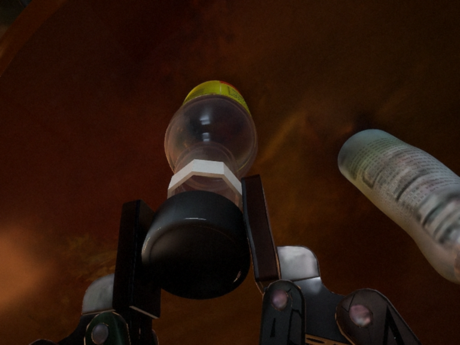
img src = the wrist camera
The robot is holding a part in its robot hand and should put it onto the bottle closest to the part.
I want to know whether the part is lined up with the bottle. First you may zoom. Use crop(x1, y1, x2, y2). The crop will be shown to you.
crop(110, 140, 270, 300)
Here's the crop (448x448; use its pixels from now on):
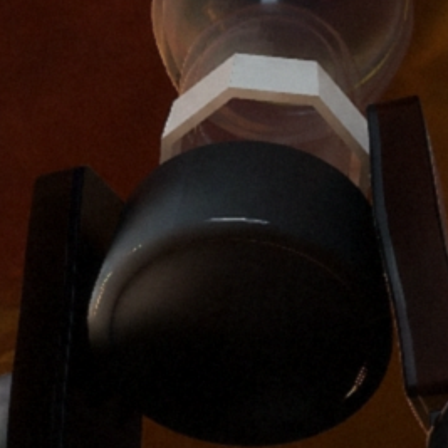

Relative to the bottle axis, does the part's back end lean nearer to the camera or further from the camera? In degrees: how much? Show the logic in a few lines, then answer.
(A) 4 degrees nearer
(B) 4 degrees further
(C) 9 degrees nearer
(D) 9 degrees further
Leading end at (251, 250)
10 mm back along its center line: (245, 302)
If it were straight, that would be at (246, 292)
The difference has a component of 10.5 px further from the camera
At about 7.07 px/mm, that's 10.5 / 7.07 = 1.5 mm
Its back end leans asin(1.5 / 10) = 9° that way, so its leading end points nearer to the camera
Final answer: D

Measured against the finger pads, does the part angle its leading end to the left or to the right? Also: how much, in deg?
Left, 1 degree

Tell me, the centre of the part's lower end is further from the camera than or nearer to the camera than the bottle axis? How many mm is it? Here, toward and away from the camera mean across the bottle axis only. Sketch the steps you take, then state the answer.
Leading end at (251, 250), bottle at (262, 188)
Gap along the axis ≈ 4.7 mm
Pushed straight on, it lands at (253, 232)
Its miss has a component of 44.5 px further from the camera
Scale that way ≈ 6.63 px/mm
Offset = 44.5 / 6.63 = 6.7 mm
Final answer: Further, 6.7 mm

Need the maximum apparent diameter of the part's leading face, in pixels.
268 px

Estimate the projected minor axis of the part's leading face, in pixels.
210 px

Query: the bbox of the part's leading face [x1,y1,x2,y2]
[117, 137, 384, 348]

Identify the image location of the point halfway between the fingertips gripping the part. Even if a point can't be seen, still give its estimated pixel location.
(243, 164)

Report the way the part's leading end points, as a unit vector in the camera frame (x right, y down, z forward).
[0.00, -0.49, 0.87]

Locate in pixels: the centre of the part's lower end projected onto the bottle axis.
(261, 205)

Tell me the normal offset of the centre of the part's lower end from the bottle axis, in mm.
6.7 mm
